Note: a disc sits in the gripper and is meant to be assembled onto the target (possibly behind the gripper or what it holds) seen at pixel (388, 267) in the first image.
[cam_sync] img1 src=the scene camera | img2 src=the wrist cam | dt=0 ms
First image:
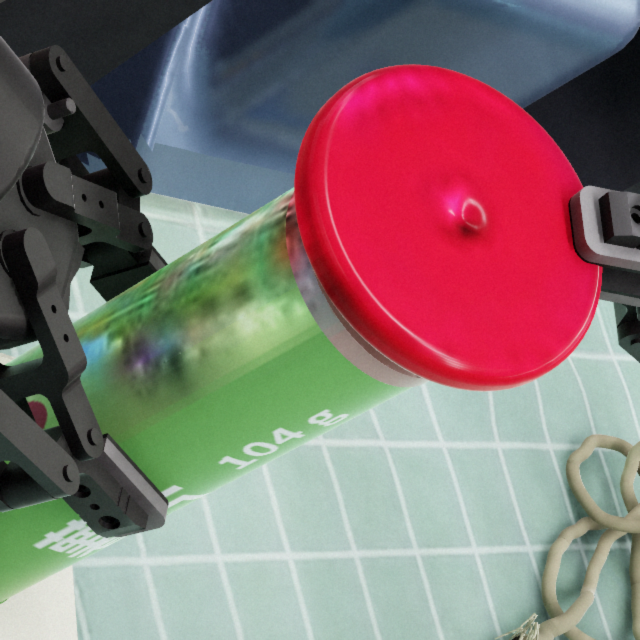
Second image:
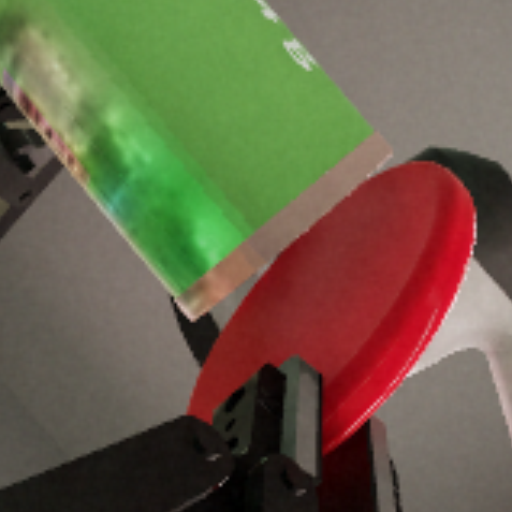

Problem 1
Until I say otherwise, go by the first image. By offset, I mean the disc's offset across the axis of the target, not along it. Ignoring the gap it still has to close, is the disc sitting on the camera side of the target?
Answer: No

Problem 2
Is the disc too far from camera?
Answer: Yes

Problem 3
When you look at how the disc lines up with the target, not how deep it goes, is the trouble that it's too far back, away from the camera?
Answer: Yes

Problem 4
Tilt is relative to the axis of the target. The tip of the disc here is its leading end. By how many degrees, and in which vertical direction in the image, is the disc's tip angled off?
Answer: 6° down

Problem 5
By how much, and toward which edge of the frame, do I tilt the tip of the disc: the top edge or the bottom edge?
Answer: 6° toward the top edge

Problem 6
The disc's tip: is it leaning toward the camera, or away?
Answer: away

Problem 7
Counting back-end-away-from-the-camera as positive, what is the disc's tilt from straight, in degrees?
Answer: -15 degrees

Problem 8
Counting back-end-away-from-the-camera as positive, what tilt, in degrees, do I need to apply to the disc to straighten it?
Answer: 15 degrees

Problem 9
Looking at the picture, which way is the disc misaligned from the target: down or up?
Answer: Up

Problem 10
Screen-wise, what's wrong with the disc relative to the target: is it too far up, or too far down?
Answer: It's too far up on the screen.

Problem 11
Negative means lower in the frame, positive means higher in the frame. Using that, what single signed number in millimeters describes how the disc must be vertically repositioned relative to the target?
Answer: -1.0 mm
